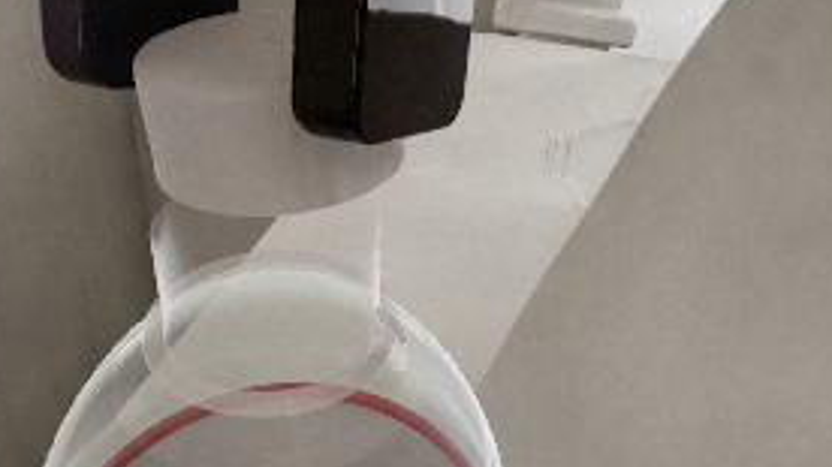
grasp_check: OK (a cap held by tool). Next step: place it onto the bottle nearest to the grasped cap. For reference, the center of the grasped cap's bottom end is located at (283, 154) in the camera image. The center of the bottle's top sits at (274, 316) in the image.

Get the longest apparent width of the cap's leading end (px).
249
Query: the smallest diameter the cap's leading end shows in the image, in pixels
107
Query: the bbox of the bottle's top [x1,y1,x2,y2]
[141, 248, 398, 407]
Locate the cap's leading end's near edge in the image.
(287, 215)
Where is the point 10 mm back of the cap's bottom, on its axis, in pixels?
(271, 68)
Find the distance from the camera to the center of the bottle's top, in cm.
8.6 cm
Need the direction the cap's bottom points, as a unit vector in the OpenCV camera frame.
[0.01, 0.83, 0.55]
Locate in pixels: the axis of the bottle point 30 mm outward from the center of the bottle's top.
(263, 64)
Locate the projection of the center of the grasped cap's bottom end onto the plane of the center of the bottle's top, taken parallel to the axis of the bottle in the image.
(287, 274)
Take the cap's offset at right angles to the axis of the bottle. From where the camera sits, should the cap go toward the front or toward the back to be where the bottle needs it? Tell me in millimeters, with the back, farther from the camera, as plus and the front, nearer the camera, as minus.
-8.3 mm
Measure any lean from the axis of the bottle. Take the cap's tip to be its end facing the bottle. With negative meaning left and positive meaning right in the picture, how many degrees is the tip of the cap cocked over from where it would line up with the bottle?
6°
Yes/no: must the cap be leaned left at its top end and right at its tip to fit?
no
